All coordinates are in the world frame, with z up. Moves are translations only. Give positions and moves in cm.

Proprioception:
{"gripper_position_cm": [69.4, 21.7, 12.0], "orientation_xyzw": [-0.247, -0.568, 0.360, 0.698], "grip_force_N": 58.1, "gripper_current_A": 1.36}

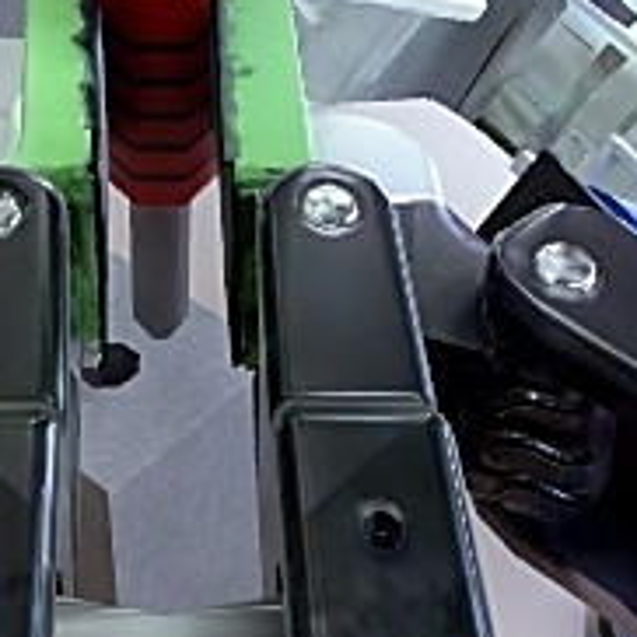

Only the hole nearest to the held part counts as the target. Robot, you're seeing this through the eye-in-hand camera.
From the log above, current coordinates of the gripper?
[69.4, 21.7, 12.0]
